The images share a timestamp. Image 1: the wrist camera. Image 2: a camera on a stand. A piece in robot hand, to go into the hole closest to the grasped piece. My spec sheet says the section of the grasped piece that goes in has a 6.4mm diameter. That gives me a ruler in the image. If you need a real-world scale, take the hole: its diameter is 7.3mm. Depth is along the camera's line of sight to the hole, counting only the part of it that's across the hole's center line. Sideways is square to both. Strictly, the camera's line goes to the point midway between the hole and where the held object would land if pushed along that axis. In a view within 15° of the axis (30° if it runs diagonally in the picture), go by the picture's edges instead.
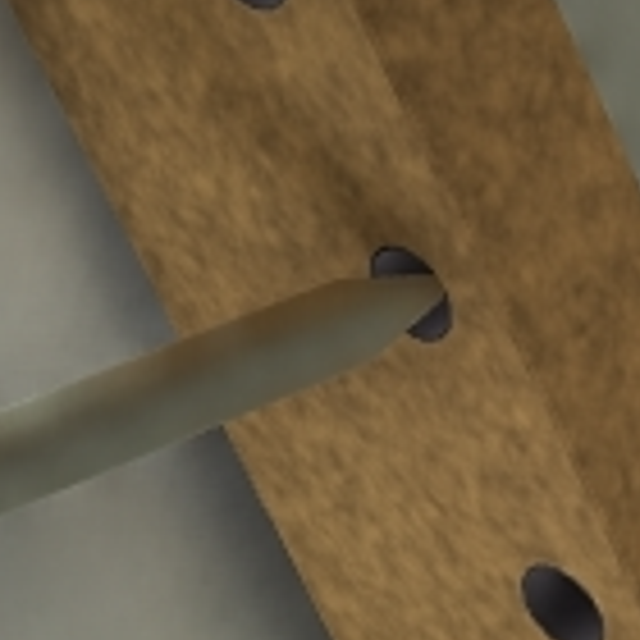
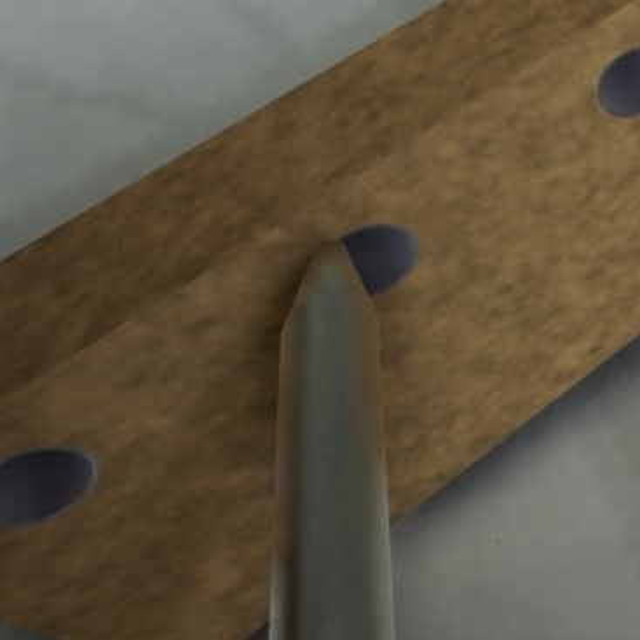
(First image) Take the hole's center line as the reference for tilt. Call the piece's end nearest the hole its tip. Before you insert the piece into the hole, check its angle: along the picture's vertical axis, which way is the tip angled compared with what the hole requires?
Down
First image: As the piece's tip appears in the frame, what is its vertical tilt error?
Tip tilted down
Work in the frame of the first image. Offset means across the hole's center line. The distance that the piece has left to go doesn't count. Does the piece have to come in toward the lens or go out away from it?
out
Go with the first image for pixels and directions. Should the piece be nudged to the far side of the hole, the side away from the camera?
Yes
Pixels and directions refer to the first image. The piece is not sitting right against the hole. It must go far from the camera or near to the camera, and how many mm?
Far from the camera, by 4.6 mm.
